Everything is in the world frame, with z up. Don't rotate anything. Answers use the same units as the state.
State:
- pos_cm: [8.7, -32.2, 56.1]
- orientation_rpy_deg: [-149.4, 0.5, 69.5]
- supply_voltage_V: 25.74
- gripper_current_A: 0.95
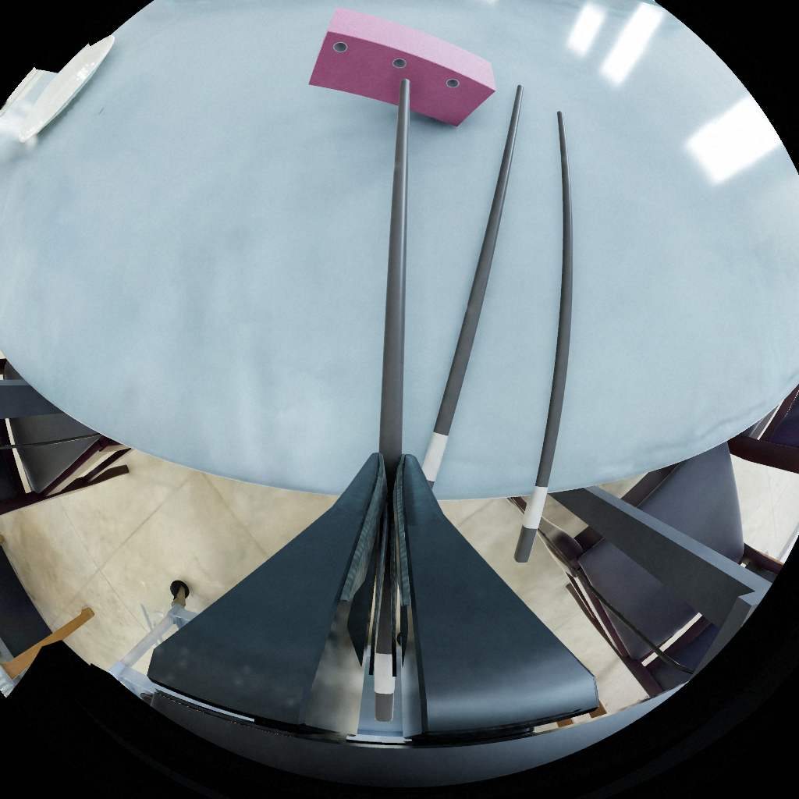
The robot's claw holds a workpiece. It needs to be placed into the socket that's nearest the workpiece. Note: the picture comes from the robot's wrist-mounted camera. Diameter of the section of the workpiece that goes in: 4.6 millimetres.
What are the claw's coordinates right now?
[8.7, -32.2, 56.1]
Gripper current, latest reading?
0.95 A
